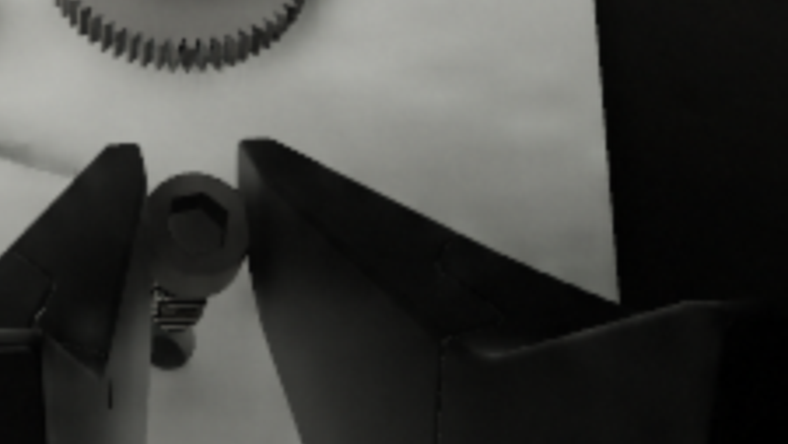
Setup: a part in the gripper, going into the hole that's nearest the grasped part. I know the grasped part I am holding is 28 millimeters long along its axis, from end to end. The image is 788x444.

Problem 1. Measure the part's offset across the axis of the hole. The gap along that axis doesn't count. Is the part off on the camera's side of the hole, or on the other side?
the camera's side
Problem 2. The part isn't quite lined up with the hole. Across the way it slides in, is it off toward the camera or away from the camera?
toward
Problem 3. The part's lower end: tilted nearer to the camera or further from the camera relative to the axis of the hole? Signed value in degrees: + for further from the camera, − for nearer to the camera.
0
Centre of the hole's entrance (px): x=167, y=339
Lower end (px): x=175, y=301
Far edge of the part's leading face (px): x=182, y=273
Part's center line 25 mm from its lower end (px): x=194, y=232
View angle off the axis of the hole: 17 degrees
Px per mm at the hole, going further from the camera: 6.3
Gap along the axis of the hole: 22.4 mm
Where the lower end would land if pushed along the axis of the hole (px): x=163, y=348
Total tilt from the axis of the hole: 1 degree
